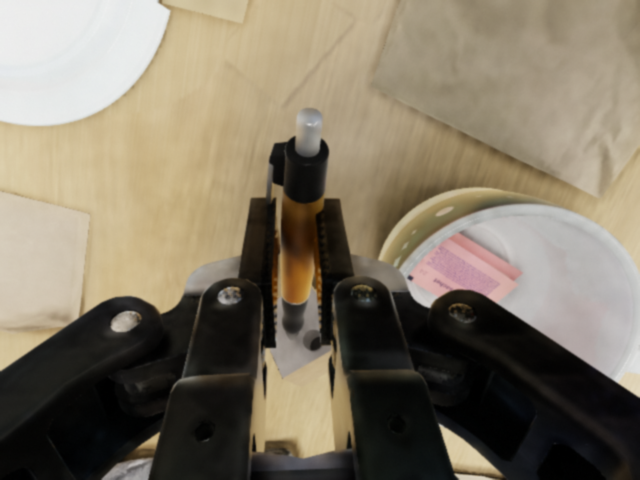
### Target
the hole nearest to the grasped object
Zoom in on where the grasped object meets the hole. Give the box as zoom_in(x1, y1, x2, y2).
zoom_in(230, 280, 340, 390)
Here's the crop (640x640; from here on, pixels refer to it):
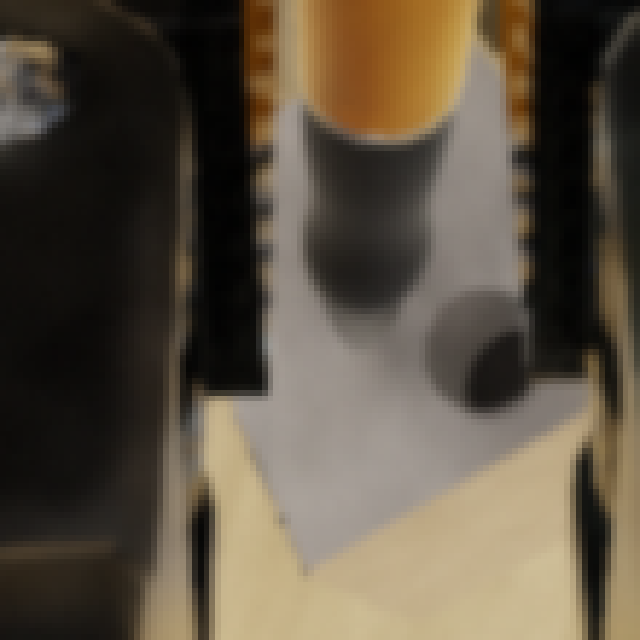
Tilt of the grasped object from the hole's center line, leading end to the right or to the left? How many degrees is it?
Left, 16 deg
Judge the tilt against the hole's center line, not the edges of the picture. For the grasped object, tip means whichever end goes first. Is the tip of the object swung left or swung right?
It's swung left.
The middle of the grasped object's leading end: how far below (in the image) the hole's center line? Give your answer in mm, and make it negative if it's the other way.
-0.6
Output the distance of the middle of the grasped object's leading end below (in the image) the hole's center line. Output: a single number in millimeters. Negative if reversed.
-0.6
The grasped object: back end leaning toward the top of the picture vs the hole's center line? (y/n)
Yes
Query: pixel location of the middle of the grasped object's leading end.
(358, 337)
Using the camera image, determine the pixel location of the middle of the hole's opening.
(483, 349)
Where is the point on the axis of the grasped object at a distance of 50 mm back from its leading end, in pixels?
(379, 83)
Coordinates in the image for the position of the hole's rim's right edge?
(544, 347)
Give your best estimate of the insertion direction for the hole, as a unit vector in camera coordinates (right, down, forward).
[0.19, 0.41, 0.89]
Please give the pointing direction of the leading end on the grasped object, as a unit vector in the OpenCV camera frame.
[-0.08, 0.54, 0.84]
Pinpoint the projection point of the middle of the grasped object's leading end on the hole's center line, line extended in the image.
(473, 339)
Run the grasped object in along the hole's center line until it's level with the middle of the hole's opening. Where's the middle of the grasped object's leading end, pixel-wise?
(370, 346)
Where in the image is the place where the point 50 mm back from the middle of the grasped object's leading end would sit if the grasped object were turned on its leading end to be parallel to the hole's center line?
(172, 186)
